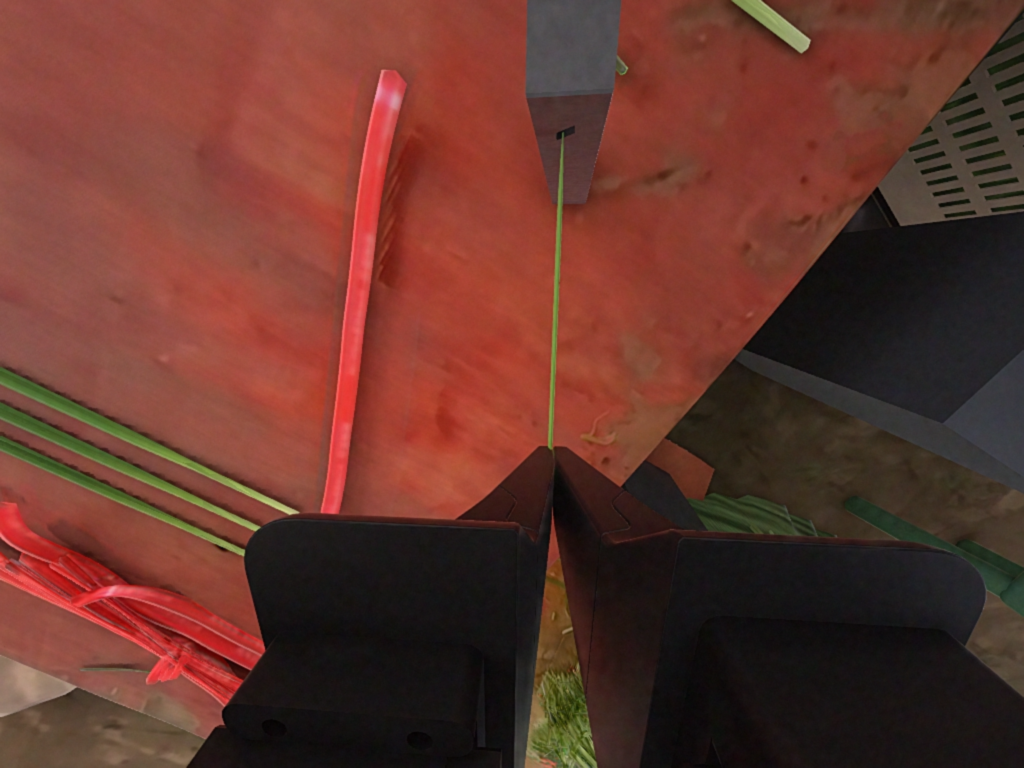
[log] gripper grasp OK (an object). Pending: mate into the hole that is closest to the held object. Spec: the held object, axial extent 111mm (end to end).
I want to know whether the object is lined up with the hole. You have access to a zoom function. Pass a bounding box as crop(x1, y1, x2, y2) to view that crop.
crop(460, 100, 620, 260)
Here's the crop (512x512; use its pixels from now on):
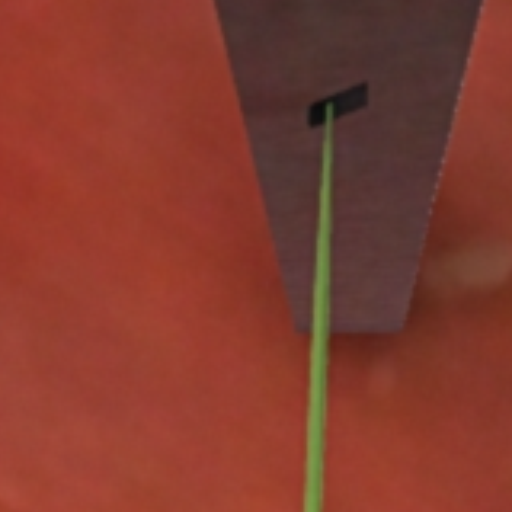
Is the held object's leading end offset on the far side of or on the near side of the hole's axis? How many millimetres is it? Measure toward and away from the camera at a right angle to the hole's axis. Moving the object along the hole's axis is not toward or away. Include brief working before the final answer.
Leading end at (329, 102), hole at (336, 106)
Gap along the axis ≈ 0.4 mm
Pushed straight in, it lands at (329, 95)
Its miss has a component of 11.4 px to the near side
Scale that way ≈ 4.89 px/mm
Offset = 11.4 / 4.89 = 2.3 mm
Answer: 2.3 mm to the near side
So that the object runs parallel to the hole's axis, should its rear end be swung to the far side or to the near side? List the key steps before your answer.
Leading end at (329, 102)
20 mm back along its center line: (317, 389)
If it were straight, that would be at (315, 392)
The difference has a component of 2.5 px to the near side
At about 1.61 px/mm, that's 2.5 / 1.61 = 1.6 mm
Its rear end leans asin(1.6 / 20) = 5° that way, so its leading end points to the far side
Answer: Far side
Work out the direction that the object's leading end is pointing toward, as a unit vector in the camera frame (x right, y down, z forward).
[0.01, -0.97, -0.23]
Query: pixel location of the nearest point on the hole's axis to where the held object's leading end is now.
(335, 113)
